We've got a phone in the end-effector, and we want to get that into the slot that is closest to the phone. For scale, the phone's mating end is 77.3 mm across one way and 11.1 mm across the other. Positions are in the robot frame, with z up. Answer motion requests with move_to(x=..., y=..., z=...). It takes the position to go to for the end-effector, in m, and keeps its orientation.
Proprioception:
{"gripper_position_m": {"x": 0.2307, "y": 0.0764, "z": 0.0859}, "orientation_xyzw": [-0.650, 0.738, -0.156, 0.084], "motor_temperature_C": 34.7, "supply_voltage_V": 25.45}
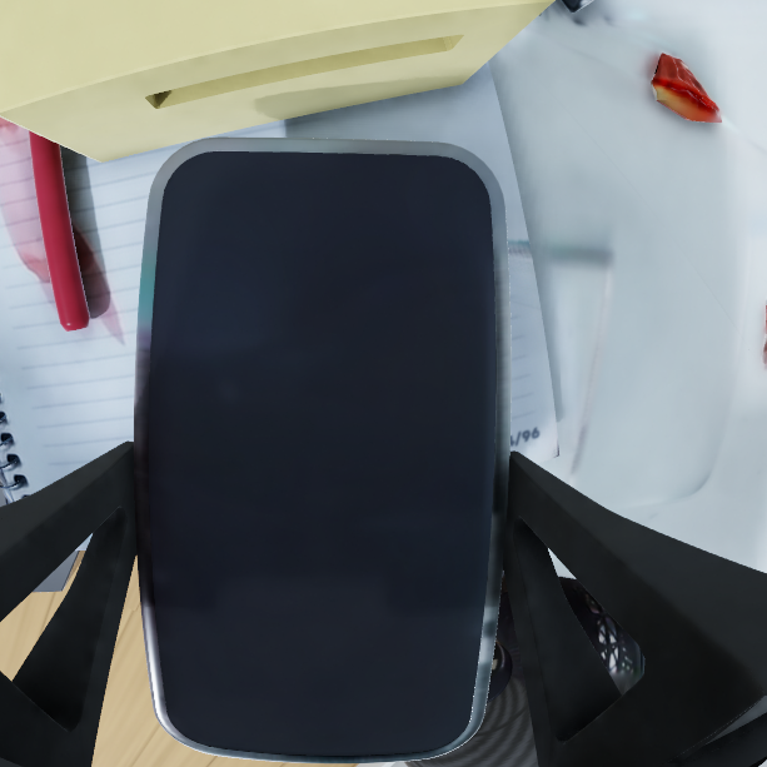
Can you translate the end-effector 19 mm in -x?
move_to(x=0.2117, y=0.0764, z=0.0859)
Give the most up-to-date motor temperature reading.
34.7 C
